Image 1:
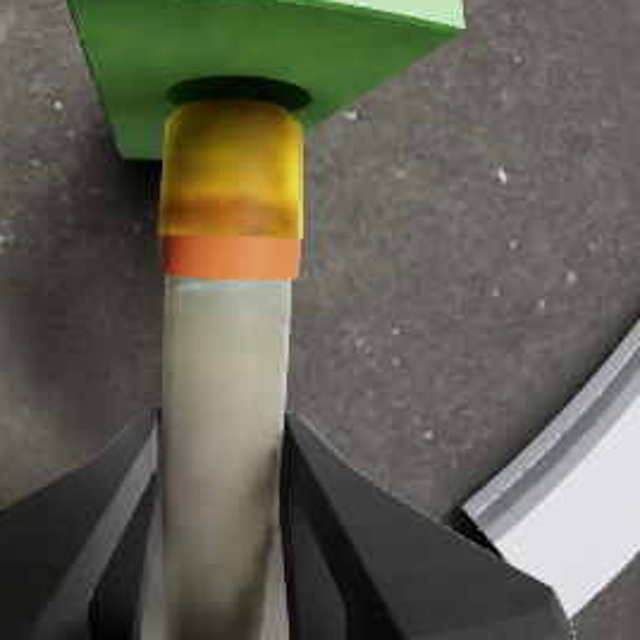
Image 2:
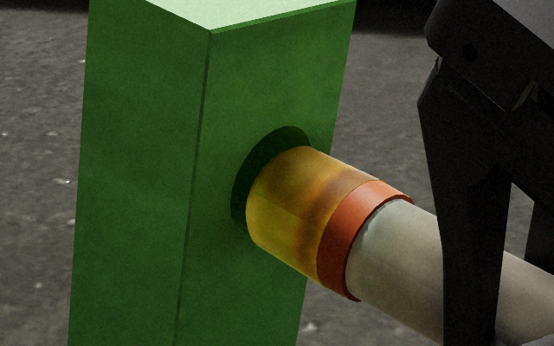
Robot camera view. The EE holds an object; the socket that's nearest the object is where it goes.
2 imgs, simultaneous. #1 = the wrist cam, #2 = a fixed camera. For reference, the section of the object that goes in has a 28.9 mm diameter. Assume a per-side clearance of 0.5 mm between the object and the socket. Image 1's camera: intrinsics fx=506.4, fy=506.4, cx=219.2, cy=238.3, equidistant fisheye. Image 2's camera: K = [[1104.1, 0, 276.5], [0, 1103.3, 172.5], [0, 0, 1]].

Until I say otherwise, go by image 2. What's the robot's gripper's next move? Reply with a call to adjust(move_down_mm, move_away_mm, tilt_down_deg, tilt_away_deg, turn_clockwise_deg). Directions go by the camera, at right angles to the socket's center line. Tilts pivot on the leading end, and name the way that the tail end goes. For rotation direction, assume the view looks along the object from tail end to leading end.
adjust(-1.9, -0.7, 0, 1, 0)
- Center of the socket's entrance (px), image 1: (238, 98)
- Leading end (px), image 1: (234, 114)
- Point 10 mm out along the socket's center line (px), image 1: (237, 146)
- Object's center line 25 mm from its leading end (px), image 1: (230, 235)
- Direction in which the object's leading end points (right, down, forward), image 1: [0.04, -1.00, 0.01]
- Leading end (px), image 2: (278, 193)
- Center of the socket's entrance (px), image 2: (272, 180)
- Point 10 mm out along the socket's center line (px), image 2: (301, 197)
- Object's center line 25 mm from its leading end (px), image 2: (354, 234)
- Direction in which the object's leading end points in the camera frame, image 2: [-0.73, -0.39, 0.56]
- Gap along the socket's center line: 2.9 mm
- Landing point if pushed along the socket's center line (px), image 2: (269, 188)
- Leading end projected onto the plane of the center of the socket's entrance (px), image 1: (234, 100)
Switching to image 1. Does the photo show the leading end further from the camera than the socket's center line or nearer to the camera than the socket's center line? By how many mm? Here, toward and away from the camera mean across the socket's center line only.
1.9 mm further
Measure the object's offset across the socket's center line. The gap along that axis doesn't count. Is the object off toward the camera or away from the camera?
away from the camera
